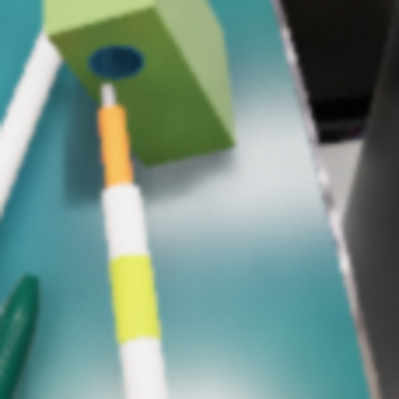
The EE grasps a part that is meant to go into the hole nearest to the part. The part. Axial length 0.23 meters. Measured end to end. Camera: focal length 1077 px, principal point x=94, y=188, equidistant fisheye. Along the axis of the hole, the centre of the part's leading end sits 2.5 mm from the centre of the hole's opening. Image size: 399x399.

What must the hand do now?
Tilt the part's back end 4° left, pivoting on its leading end. Shift the part 2.1 mm right and 5.1 mm toward the camera. Then push it straight in.

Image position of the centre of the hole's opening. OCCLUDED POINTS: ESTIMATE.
x=116, y=62

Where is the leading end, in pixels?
x=107, y=87

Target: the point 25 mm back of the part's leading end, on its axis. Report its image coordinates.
x=120, y=191

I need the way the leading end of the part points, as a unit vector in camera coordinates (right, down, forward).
[-0.10, -0.87, 0.48]

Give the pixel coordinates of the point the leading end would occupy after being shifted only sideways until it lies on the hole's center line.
x=117, y=72

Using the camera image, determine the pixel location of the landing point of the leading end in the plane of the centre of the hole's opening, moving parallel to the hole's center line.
x=107, y=77

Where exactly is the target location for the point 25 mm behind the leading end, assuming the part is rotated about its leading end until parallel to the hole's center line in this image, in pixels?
x=112, y=192
